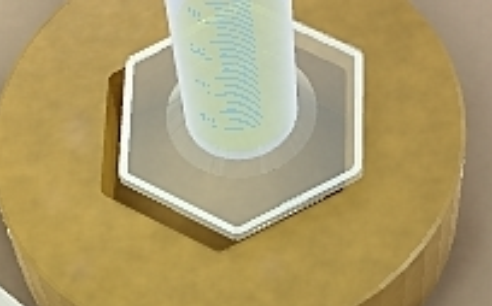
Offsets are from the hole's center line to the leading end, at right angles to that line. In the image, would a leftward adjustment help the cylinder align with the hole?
Yes
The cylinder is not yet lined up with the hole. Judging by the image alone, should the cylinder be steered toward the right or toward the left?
Toward the left
